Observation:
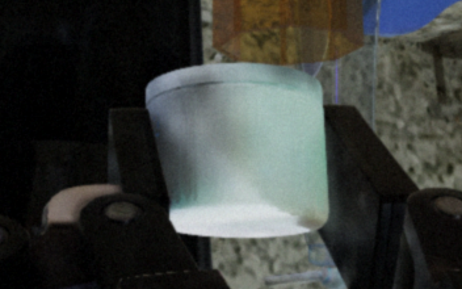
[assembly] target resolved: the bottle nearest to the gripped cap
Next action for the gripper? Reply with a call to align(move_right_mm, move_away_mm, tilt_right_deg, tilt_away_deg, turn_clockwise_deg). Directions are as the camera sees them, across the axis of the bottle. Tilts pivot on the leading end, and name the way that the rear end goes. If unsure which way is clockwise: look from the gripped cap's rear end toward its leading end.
align(9.9, 0.1, -1, 4, 0)
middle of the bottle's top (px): [286, 46]
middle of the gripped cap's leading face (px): [231, 90]
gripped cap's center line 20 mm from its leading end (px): [233, 198]
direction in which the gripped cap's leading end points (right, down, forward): [0.05, -0.94, 0.33]
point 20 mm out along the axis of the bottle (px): [288, 154]
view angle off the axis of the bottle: 73.7 degrees
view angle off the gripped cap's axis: 72.0 degrees
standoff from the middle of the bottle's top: 8.2 mm
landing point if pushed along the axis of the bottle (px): [231, 47]
